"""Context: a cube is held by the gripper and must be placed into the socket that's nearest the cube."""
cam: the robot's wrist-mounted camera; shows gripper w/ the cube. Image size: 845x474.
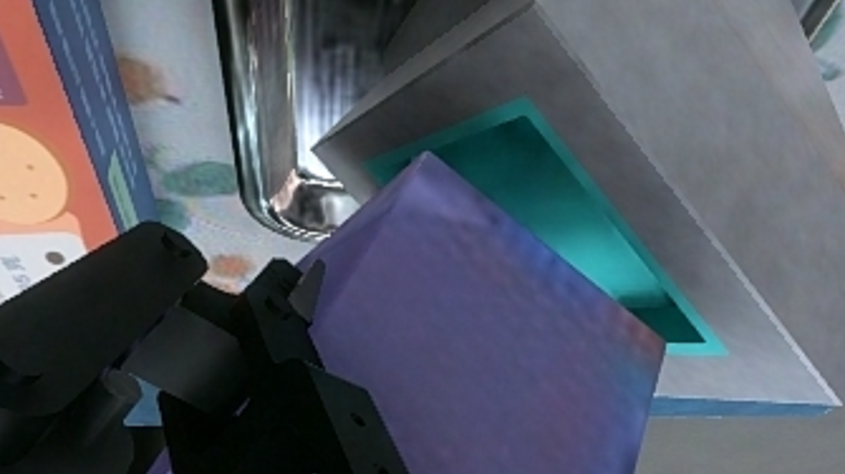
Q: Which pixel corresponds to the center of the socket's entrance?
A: (524, 248)
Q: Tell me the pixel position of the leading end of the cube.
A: (458, 303)
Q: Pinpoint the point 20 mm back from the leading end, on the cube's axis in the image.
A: (428, 366)
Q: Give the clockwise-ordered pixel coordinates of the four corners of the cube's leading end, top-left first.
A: (414, 135), (669, 341), (489, 423), (285, 272)
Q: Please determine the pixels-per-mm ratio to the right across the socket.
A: 3.9
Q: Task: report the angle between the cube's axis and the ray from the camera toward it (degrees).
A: 53
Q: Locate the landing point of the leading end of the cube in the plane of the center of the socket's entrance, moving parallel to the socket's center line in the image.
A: (517, 233)
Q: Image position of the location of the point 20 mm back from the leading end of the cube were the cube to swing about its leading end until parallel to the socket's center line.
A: (408, 363)
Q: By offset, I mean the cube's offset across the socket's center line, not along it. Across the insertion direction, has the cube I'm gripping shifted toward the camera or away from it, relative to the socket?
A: It has shifted toward the camera.
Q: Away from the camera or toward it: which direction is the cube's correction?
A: Away from the camera.
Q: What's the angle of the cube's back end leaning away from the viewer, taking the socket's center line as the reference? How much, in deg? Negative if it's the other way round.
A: -14
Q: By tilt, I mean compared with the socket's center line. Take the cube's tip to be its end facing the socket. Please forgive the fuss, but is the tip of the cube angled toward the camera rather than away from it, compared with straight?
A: No
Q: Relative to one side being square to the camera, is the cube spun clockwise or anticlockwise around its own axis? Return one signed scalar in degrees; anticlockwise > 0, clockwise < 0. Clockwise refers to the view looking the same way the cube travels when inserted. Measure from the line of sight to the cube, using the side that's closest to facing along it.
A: -19
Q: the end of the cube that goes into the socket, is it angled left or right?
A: left
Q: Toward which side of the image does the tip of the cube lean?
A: Left
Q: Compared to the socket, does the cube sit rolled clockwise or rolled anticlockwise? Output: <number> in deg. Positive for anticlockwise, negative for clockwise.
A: +9
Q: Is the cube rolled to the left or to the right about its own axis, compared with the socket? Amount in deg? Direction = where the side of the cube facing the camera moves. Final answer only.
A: 9° left
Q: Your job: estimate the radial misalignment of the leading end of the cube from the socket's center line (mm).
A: 5
